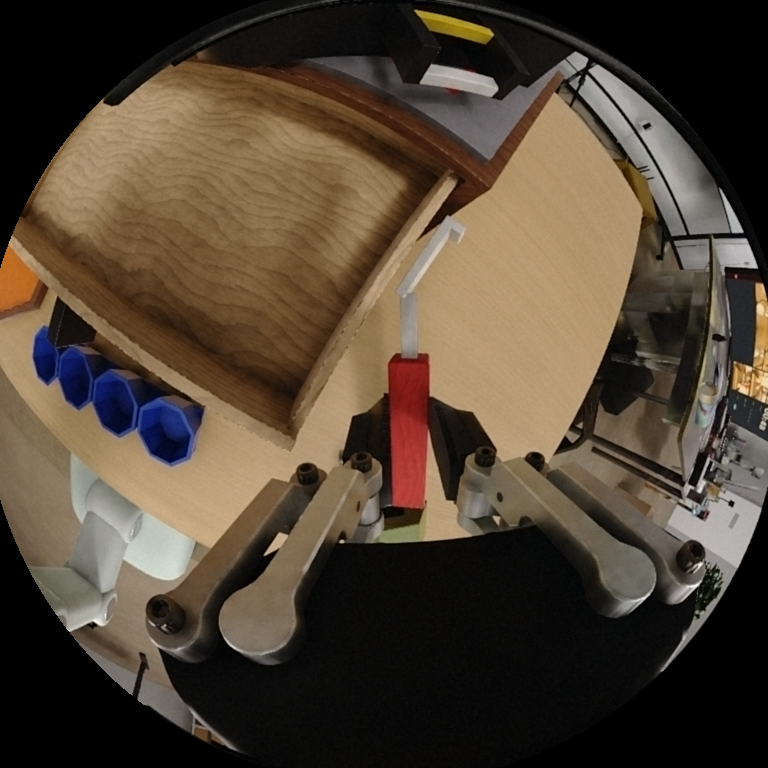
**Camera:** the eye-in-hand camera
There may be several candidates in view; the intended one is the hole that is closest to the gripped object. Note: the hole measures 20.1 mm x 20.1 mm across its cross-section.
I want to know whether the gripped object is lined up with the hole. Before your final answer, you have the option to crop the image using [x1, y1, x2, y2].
[340, 400, 510, 570]
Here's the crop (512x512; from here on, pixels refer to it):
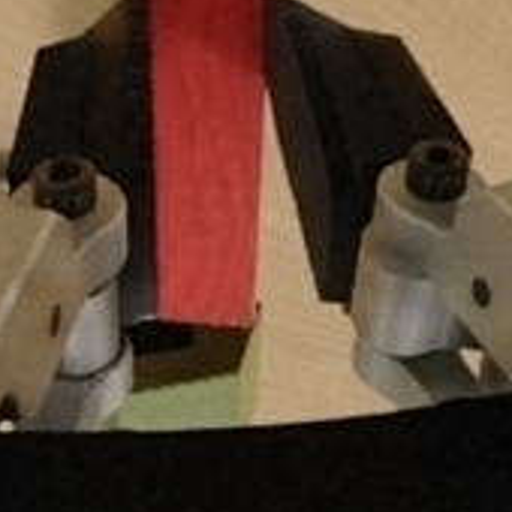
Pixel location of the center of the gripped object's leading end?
(209, 296)
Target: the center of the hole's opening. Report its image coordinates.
(154, 321)
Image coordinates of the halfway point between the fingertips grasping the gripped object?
(201, 5)
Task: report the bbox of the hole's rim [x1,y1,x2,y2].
[97, 287, 215, 359]
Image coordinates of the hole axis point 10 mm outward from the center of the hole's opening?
(152, 283)
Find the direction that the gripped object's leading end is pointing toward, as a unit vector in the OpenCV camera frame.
[0.04, 0.95, 0.32]
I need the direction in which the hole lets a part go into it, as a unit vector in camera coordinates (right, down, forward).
[0.04, 0.97, 0.22]
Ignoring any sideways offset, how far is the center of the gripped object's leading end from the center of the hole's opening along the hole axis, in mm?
12 mm
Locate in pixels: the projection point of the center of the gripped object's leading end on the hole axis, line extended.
(152, 275)
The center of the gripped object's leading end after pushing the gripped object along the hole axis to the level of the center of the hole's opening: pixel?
(209, 343)
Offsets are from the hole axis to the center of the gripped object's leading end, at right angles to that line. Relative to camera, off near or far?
Near
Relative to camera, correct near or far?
Far
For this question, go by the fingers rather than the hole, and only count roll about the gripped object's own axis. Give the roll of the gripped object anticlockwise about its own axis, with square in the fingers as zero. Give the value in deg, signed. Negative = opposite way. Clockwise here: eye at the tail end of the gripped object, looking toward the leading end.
-10
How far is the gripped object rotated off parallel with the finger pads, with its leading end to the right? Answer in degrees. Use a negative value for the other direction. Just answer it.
0
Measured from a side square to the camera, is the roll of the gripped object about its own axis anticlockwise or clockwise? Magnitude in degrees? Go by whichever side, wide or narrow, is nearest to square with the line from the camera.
Clockwise, 5°
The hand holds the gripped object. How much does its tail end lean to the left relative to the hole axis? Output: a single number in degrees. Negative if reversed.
-1
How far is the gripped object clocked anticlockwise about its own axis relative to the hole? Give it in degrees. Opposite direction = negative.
-22
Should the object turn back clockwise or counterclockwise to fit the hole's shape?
counterclockwise
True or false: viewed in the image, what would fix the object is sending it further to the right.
False
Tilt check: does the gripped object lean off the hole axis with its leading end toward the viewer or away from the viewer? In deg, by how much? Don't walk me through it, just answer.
Away, 6°
